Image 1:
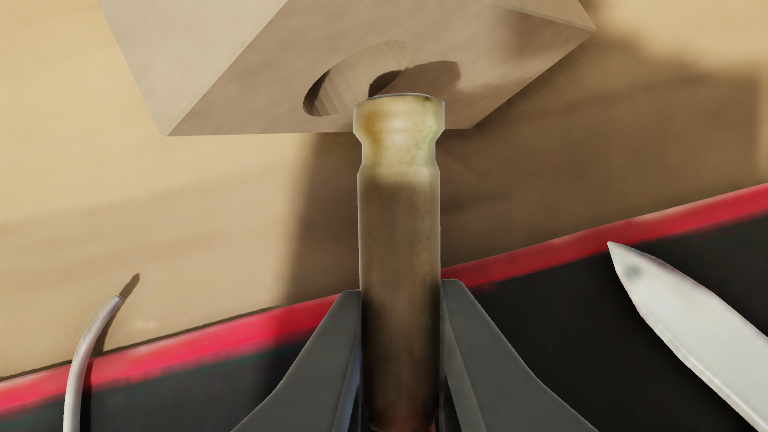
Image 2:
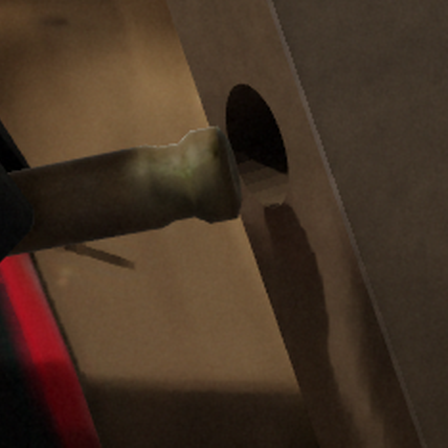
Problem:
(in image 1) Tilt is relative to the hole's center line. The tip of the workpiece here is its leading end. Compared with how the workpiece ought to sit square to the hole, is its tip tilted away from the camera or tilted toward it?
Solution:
Toward it
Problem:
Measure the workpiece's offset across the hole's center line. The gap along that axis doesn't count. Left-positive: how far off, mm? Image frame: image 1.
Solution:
-4 mm
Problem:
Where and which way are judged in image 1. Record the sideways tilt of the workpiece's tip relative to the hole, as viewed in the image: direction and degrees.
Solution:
Right, 26.3°
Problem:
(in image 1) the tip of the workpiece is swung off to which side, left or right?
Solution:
right
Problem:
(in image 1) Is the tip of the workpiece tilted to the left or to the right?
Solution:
The tip is tilted to the right.
